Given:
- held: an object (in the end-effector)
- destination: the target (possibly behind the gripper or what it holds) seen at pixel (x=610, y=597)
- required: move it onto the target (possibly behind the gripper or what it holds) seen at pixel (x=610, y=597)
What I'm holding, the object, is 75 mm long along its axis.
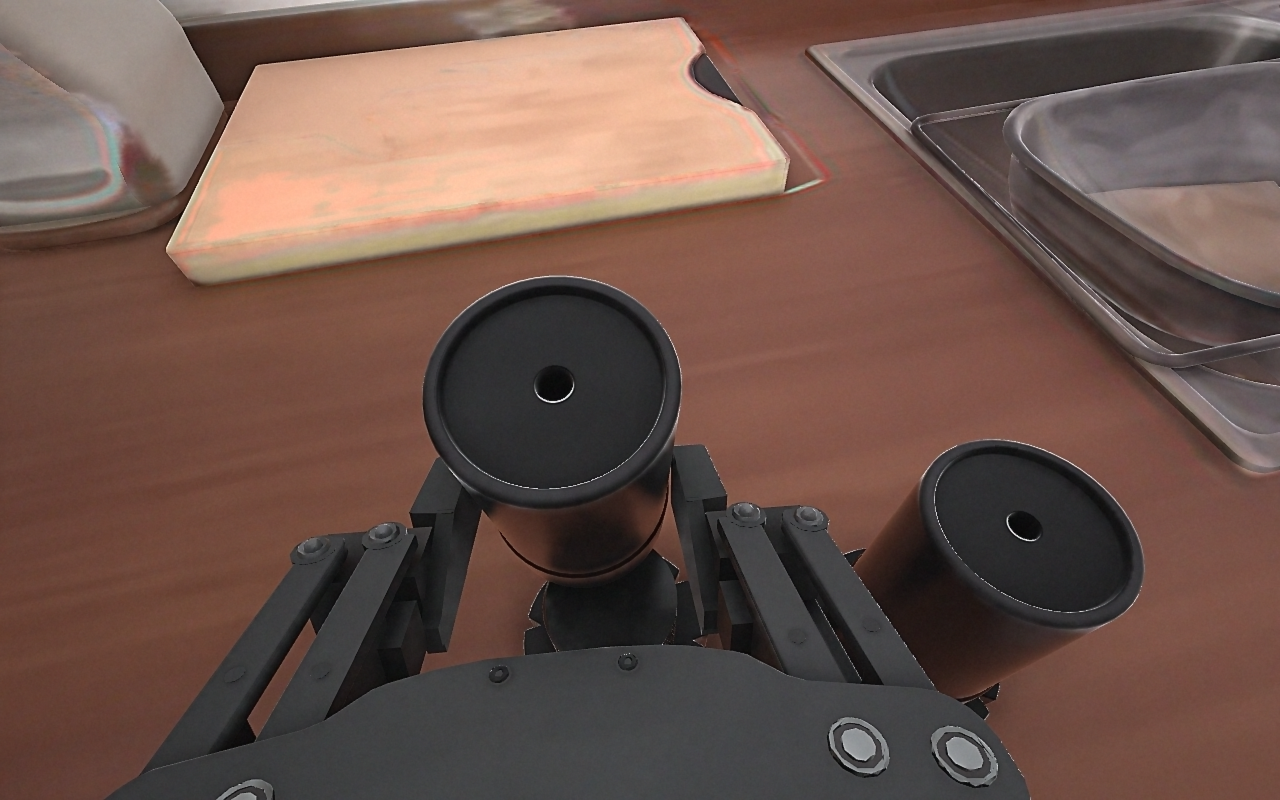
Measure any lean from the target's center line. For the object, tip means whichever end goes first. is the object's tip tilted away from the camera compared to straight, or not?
yes
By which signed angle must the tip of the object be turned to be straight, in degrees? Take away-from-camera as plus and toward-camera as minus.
-13°
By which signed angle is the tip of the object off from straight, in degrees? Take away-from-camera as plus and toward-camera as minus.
+13°
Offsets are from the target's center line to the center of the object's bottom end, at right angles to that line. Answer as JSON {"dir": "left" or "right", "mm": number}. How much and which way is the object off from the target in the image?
{"dir": "left", "mm": 2}
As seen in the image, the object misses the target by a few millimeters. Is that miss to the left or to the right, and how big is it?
To the left, 2 mm
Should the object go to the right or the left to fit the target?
It should go to the right.
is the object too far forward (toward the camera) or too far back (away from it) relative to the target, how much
too far back, 23 mm
